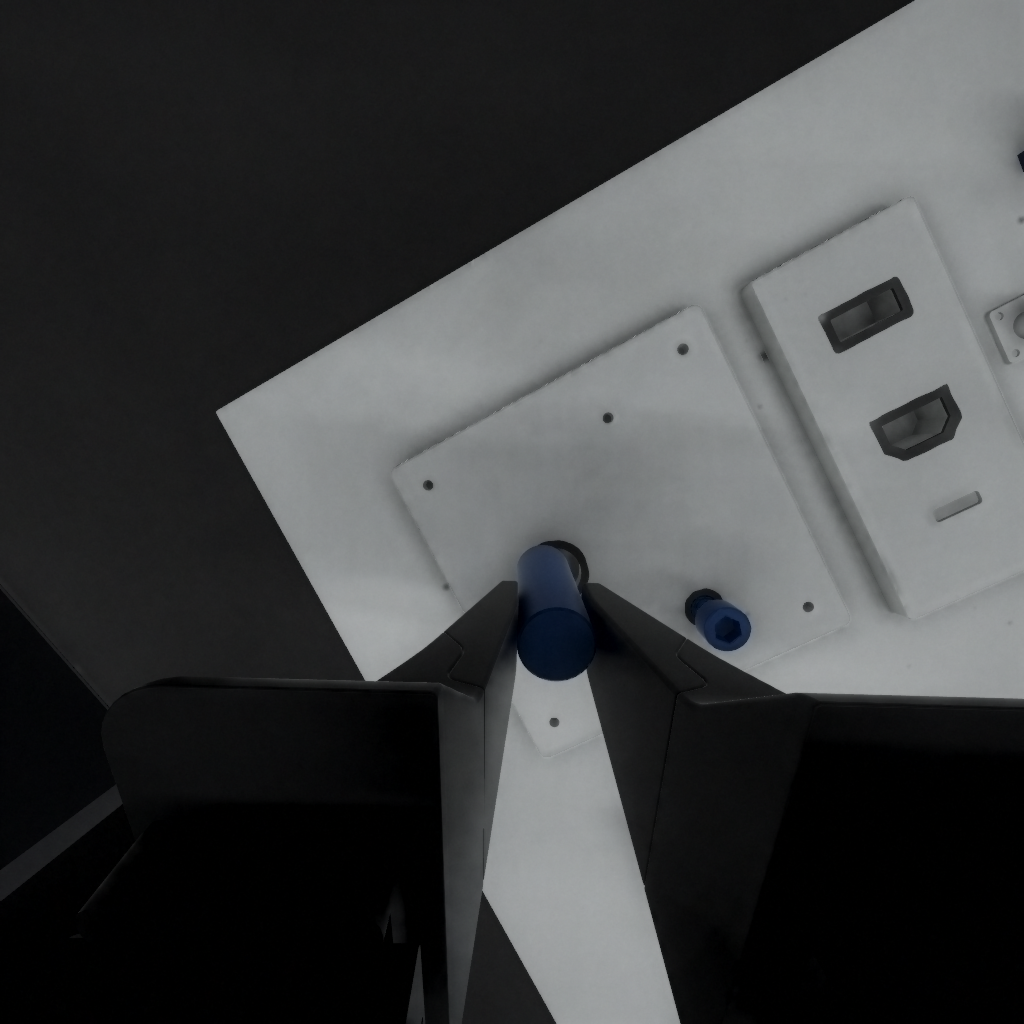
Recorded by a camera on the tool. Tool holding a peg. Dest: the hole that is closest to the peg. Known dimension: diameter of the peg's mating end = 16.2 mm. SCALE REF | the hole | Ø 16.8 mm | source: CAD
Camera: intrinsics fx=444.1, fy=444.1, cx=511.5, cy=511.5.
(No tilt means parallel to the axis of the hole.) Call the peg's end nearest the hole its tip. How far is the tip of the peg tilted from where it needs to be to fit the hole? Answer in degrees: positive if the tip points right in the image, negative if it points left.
-3.3°
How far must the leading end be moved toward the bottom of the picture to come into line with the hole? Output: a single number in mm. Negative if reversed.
3
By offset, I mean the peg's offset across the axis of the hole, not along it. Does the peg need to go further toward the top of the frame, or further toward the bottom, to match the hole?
Further toward the bottom
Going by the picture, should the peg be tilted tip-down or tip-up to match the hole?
tip-down
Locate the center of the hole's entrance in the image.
(555, 573)
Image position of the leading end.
(542, 569)
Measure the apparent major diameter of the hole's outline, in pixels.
53 px
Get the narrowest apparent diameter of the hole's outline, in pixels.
51 px
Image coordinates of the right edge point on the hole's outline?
(581, 574)
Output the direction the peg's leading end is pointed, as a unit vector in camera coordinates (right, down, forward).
[0.01, -0.18, 0.98]
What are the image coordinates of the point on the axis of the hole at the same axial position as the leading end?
(555, 578)
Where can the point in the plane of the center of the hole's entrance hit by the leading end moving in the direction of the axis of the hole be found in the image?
(542, 565)
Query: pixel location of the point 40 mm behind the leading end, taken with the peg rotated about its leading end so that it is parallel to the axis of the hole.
(542, 610)
